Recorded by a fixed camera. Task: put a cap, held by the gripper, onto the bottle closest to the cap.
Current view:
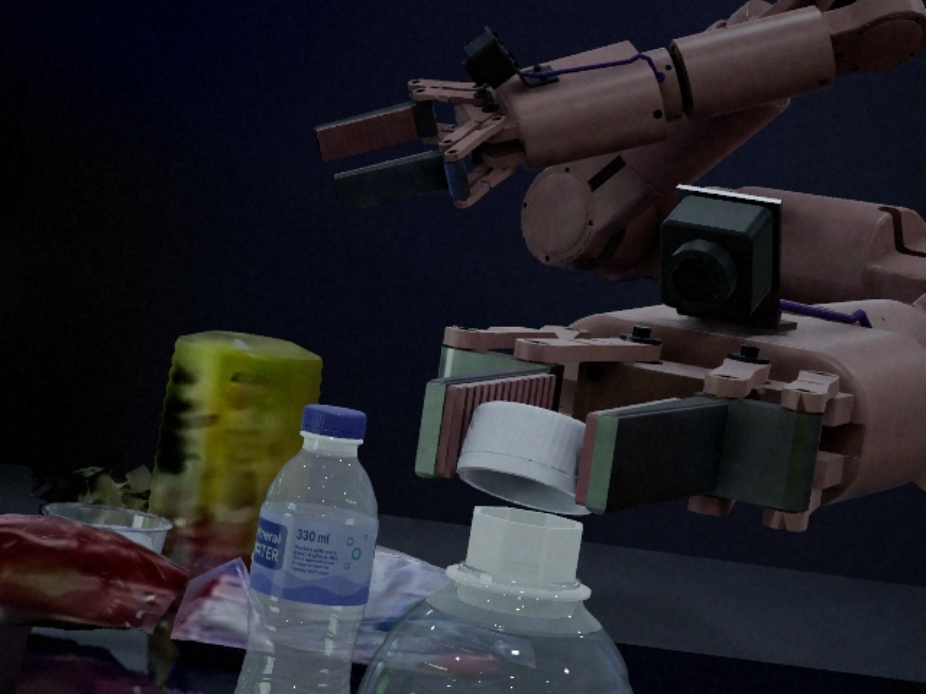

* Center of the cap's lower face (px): (524, 491)
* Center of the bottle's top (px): (528, 517)
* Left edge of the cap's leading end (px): (455, 471)
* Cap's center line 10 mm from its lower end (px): (537, 446)
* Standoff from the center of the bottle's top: 6.0 mm
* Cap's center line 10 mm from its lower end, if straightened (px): (531, 444)
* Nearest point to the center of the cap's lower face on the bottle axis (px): (532, 490)
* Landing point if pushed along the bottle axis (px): (519, 518)

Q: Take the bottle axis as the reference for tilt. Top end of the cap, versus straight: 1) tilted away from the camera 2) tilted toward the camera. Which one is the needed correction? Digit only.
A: 2

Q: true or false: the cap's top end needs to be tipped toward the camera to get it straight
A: true

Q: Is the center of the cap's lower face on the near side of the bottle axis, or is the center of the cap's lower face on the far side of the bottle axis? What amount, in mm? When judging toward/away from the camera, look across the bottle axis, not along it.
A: Unclear from this view: somewhere between 7.0 mm to the near side and 3.0 mm to the far side. I'd look again from closer, or from another side.

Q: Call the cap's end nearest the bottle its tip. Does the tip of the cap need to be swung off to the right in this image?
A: Yes.
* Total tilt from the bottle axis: 20.2°
